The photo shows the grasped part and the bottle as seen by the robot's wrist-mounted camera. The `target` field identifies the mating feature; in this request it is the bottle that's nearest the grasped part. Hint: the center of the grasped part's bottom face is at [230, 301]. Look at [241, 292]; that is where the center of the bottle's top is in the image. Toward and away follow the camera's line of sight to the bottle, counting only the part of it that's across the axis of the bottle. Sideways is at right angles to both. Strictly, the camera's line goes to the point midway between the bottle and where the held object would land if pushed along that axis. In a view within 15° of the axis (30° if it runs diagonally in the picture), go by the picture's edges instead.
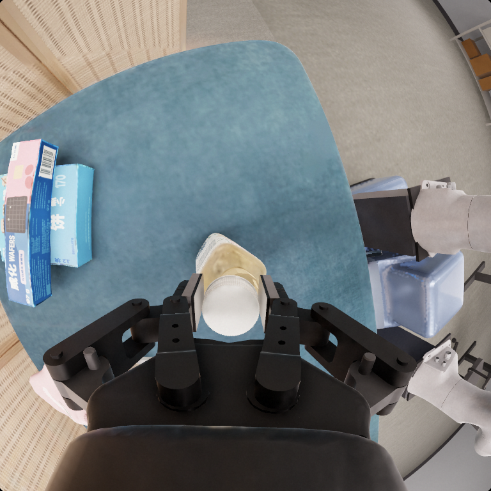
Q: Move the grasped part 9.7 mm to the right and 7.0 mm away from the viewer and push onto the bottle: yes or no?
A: No. Tilt the grasped part's rear end 8 deg to the right and 4 deg away from the viewer, pivoting on its leading end. Then make that move, and guide it straight on.
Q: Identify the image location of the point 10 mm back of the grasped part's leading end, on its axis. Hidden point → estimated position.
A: [230, 306]
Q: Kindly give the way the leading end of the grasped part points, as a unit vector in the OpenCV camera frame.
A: [-0.05, -0.12, 0.99]
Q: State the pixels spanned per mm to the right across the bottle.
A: 1.2
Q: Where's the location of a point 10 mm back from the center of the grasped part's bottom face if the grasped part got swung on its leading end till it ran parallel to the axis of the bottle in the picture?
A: [233, 306]
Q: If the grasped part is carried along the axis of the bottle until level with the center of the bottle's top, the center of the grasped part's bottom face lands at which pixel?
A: [226, 290]
